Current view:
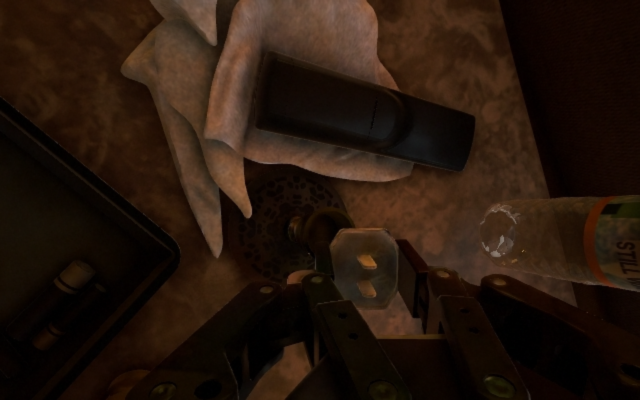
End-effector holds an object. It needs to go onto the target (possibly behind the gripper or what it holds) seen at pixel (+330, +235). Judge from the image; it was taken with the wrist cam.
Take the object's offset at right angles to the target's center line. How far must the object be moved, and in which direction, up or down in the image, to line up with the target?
12 mm up
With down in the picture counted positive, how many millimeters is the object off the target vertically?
12 mm
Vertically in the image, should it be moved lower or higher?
Higher
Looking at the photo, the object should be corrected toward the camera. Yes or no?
Yes
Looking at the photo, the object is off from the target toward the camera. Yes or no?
No
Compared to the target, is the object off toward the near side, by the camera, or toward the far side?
Toward the far side, 14 mm.
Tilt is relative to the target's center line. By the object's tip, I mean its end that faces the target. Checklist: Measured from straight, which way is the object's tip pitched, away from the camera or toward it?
The tip is pitched 13° away from the camera.
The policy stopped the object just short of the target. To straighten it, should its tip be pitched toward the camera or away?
Its tip should be pitched toward the camera.
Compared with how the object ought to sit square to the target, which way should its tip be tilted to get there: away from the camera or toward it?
Toward it
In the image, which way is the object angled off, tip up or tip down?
Tip up
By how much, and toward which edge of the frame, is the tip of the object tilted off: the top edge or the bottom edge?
13° toward the top edge
